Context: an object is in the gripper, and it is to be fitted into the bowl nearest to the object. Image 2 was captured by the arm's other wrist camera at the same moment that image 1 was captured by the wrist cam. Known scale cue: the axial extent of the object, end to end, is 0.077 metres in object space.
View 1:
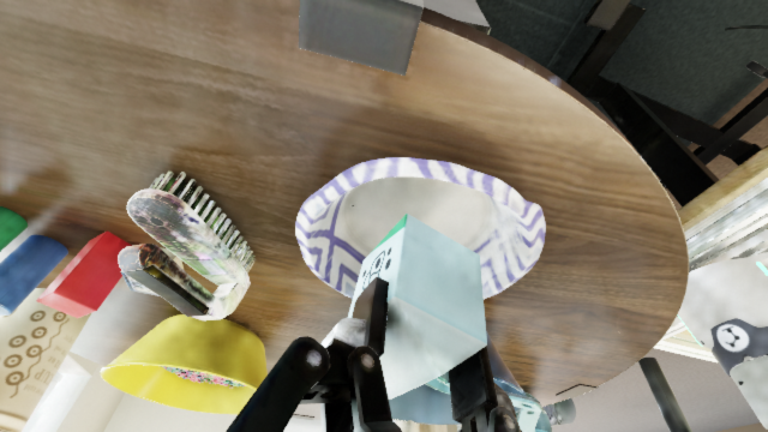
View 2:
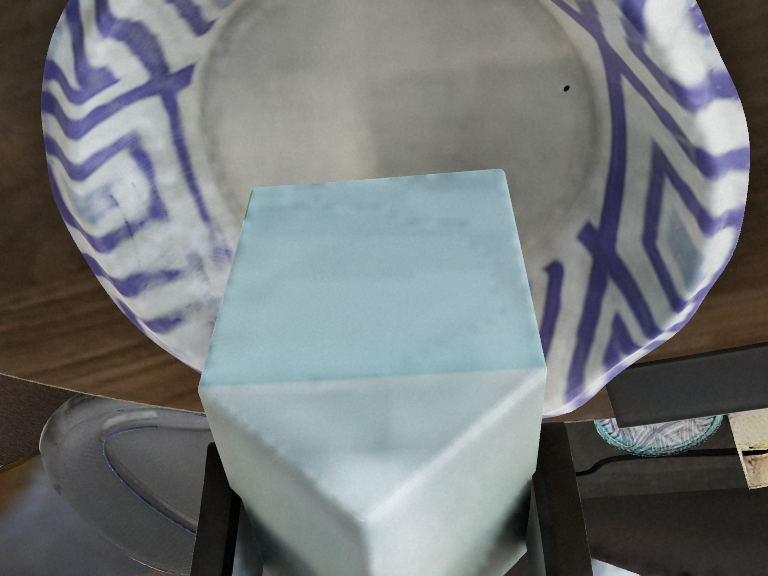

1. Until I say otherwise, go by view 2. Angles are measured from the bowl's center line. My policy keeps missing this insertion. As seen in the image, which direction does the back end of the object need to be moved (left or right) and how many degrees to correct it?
Left, 6.0 degrees
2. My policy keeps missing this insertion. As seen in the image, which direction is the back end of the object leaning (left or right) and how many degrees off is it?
Right, 6.0 degrees
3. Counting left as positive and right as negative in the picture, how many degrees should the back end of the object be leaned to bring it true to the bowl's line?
6.0°
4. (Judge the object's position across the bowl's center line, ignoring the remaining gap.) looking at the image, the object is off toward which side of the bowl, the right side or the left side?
the right side
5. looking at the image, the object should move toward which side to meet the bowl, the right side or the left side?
the left side
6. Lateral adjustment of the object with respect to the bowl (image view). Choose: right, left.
Left
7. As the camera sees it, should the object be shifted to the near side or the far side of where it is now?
the near side
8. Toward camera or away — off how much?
5.4 mm away from the camera.
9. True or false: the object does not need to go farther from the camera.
True
